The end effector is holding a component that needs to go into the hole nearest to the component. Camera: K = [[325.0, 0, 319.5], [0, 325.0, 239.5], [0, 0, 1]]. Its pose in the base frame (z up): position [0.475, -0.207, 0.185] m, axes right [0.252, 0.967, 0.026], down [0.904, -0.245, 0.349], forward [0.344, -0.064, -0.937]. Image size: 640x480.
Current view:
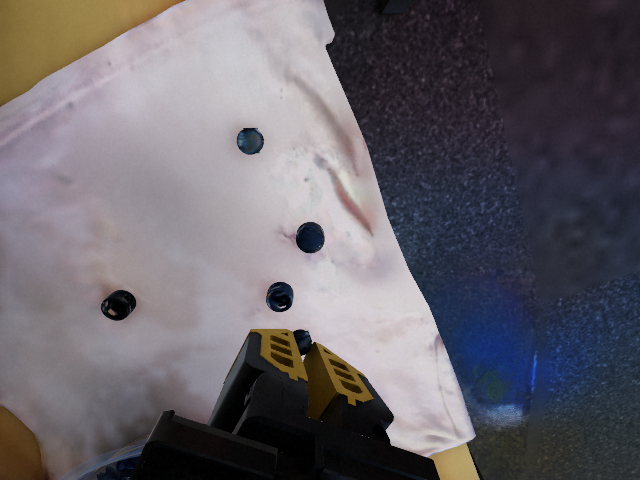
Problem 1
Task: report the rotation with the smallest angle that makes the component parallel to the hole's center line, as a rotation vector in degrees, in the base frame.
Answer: [8, 9, 0]

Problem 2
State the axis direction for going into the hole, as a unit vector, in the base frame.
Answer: [0.00, 0.00, -1.00]

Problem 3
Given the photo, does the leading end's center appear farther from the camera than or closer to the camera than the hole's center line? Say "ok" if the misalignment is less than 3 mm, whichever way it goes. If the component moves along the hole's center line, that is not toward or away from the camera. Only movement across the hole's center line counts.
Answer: farther

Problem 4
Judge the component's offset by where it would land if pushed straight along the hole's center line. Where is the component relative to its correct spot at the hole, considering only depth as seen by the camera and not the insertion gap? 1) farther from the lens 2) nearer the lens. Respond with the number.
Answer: 1

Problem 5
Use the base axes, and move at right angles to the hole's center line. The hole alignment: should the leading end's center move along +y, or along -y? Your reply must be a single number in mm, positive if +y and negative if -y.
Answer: -6.9

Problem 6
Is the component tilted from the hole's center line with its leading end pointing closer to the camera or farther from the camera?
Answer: farther

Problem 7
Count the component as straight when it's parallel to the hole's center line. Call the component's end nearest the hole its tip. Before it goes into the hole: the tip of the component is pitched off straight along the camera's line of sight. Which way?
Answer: Away from the lens
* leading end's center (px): [299, 339]
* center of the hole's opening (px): [279, 301]
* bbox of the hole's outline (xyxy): [268, 291, 290, 310]
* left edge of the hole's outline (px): [268, 300]
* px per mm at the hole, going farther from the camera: 1.4
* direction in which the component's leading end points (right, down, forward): [-0.12, -0.17, 0.98]
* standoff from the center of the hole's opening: 11.1 mm
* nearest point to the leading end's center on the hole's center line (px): [277, 311]
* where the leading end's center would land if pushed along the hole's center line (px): [300, 328]
